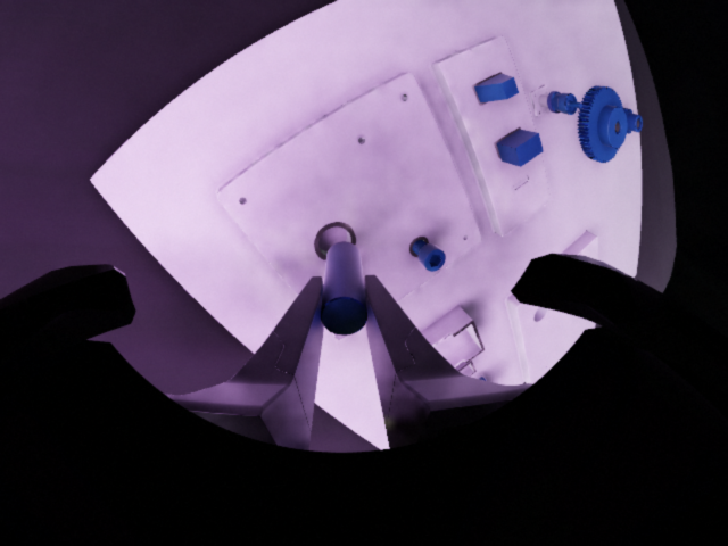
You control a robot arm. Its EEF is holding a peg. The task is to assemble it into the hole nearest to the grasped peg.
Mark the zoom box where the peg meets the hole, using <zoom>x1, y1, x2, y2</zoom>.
<zoom>300, 200, 430, 330</zoom>
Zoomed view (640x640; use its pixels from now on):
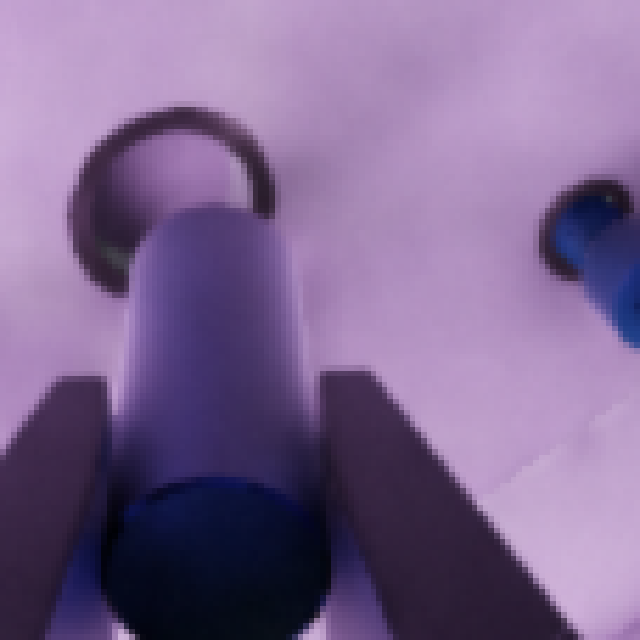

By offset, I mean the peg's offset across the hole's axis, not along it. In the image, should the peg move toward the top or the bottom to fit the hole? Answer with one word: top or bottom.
top

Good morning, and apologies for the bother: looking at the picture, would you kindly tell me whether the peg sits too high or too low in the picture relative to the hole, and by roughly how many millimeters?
Too low, by 2 mm

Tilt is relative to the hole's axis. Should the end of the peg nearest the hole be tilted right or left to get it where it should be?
left

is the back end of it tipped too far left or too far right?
left
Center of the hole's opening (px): (173, 210)
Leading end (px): (214, 279)
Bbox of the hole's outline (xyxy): [91, 132, 252, 285]
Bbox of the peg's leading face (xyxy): [130, 201, 298, 354]
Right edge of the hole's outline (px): (253, 199)
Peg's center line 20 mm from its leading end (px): (215, 378)
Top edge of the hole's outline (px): (169, 131)
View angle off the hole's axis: 27°
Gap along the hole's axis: 14 mm
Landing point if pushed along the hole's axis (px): (178, 223)
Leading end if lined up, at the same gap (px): (209, 266)
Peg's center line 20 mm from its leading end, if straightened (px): (277, 377)
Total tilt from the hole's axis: 15°
